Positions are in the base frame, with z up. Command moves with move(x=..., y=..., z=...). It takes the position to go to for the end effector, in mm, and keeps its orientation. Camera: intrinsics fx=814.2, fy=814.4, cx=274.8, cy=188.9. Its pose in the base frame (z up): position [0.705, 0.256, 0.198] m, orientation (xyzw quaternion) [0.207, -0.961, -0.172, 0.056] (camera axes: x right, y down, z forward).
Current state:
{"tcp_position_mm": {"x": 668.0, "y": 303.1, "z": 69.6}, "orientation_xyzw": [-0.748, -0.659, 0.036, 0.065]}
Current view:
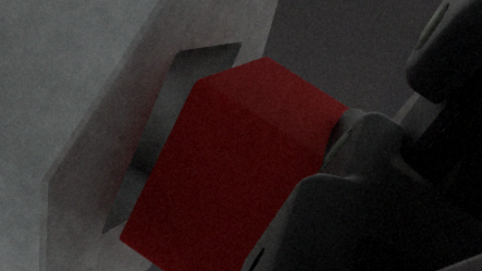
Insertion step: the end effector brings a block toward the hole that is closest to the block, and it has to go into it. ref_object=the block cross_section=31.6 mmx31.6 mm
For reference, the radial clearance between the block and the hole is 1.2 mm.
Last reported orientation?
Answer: [-0.748, -0.659, 0.036, 0.065]

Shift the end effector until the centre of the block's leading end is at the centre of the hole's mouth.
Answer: move(x=671.7, y=304.3, z=64.1)
